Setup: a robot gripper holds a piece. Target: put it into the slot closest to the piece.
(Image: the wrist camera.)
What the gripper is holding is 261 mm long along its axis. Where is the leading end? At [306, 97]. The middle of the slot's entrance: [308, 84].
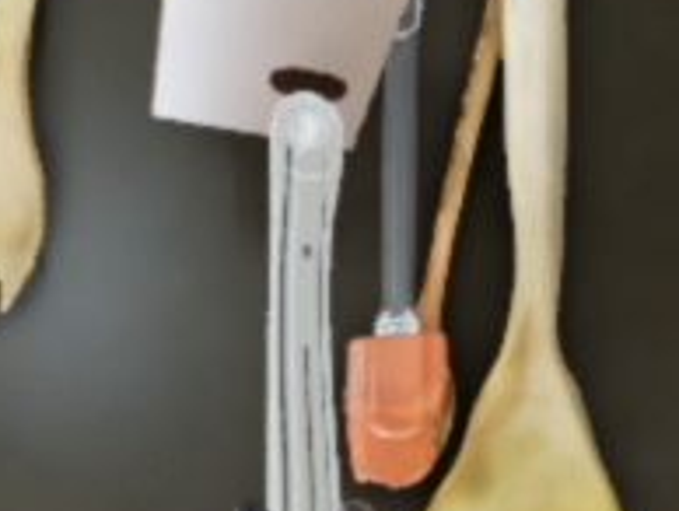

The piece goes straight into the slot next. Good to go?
Not yet. Tilt the piece's rear end 13° toward the viewer, pivoting on its leading end. Then push it straight in.
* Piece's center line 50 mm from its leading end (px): [304, 224]
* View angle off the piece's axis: 41°
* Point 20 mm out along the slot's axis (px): [307, 119]
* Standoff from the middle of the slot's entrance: 5.8 mm
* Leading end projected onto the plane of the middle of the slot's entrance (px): [306, 87]
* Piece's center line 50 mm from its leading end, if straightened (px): [303, 193]
